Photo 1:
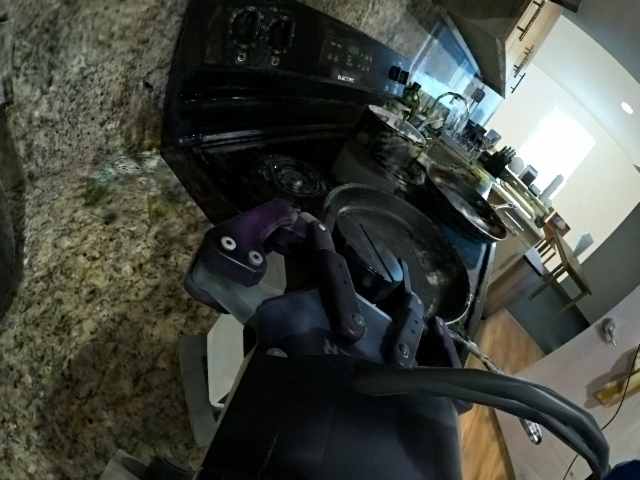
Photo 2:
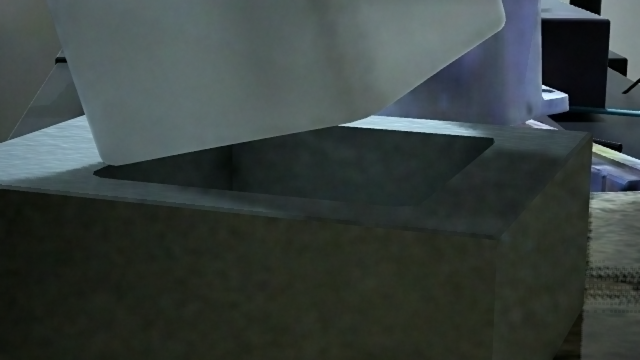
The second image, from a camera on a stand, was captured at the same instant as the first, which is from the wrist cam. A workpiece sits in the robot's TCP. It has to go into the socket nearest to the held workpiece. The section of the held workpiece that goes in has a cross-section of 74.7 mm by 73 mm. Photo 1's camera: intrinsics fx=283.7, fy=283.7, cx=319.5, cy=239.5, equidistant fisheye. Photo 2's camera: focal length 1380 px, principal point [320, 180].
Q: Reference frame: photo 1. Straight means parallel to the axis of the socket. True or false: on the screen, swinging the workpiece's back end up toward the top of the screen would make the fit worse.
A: True
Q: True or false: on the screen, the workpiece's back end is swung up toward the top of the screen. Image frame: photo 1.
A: True
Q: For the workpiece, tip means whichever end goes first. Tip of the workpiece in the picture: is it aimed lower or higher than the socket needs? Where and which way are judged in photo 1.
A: lower
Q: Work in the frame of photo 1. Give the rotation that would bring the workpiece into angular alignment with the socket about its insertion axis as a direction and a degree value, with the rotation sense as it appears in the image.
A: anticlockwise 10.8 deg
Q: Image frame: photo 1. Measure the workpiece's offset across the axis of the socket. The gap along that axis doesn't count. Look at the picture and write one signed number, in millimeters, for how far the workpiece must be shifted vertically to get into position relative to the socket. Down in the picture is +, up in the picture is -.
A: +2.3 mm
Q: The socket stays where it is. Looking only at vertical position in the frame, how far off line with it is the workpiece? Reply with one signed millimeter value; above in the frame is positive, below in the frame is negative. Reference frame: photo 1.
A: +2.3 mm
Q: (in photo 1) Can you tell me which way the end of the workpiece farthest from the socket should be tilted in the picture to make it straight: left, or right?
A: Left
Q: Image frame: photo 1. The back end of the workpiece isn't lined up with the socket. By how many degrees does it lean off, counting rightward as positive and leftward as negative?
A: +13.3°
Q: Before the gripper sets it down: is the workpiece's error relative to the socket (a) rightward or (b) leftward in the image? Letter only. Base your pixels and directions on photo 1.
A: b
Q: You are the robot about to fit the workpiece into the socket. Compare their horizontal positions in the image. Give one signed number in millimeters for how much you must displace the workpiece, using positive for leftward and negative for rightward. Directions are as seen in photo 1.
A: -3.6 mm
